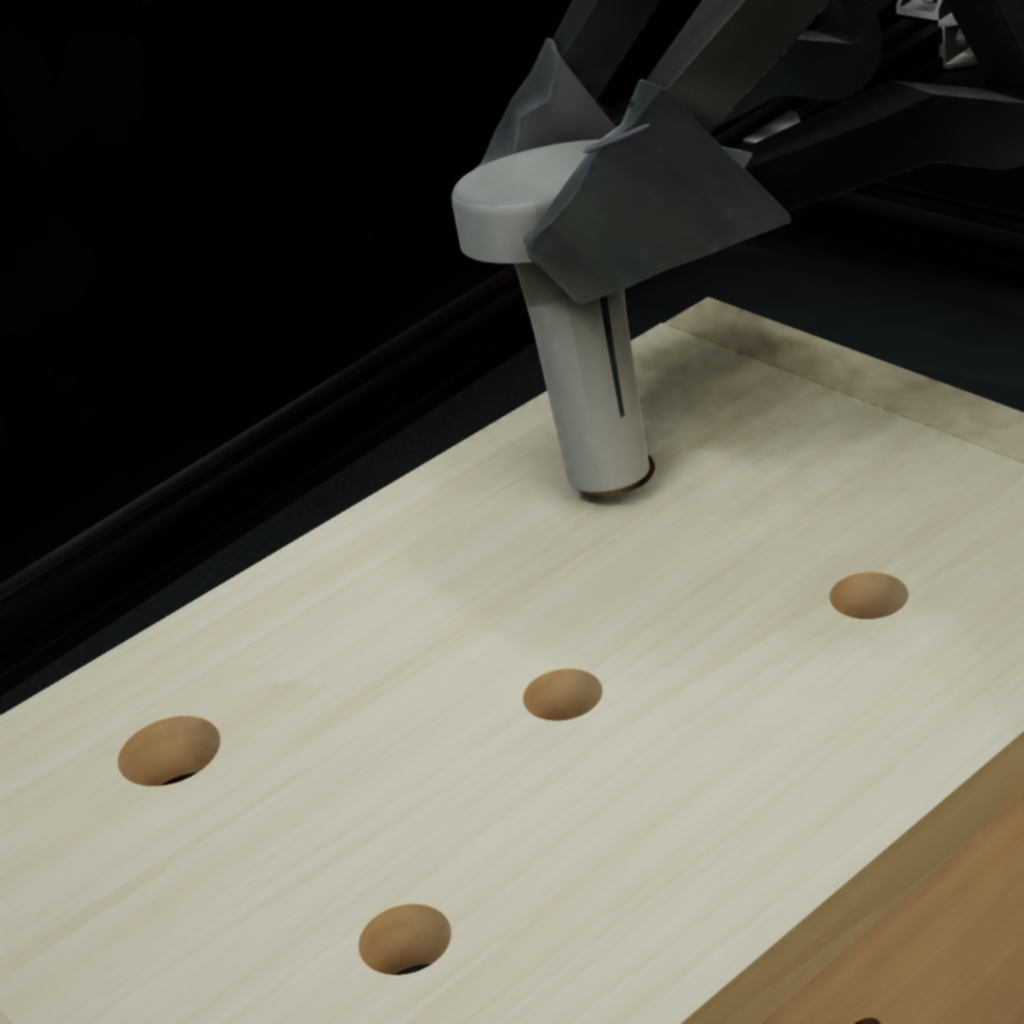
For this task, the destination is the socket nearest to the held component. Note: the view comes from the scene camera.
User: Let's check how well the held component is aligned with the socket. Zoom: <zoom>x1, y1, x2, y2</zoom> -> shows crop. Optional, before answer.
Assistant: <zoom>450, 280, 760, 590</zoom>
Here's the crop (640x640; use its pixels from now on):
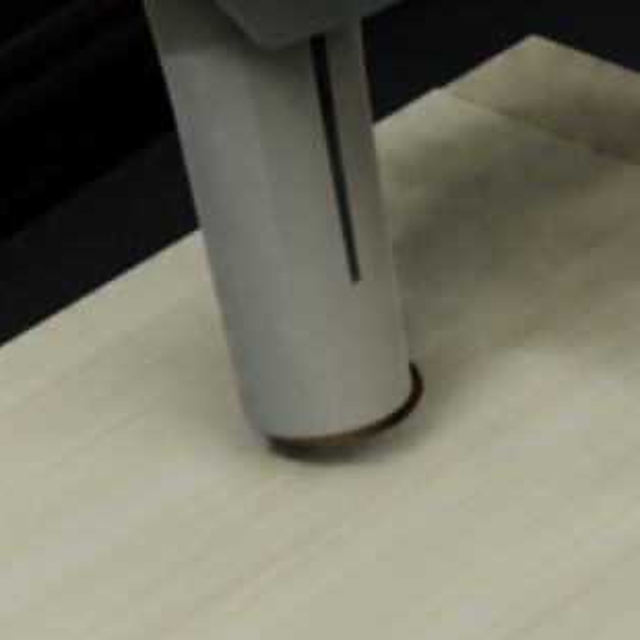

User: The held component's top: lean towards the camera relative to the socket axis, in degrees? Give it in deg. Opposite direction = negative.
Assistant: -10

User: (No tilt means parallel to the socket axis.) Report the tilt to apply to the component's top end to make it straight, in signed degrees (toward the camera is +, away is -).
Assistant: +10°

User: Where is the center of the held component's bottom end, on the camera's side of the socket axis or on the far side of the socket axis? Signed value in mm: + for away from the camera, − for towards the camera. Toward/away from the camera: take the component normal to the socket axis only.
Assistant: -6.0

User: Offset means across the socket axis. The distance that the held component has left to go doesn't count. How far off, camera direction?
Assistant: 6.0 mm too close to the camera.

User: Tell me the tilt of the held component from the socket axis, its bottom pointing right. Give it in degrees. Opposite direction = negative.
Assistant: 2
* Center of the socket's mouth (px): [332, 393]
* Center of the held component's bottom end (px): [327, 403]
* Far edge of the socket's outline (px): [325, 345]
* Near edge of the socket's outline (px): [339, 444]
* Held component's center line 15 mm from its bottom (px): [297, 239]
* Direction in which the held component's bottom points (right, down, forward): [0.19, 0.89, 0.41]
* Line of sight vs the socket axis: 57 degrees
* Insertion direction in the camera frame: [0.15, 0.82, 0.56]
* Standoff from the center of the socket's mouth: 3.1 mm
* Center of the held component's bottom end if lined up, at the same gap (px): [327, 363]
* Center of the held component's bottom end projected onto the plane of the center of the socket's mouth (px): [332, 433]
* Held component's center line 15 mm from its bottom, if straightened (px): [305, 251]
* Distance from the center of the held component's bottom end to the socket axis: 6.1 mm
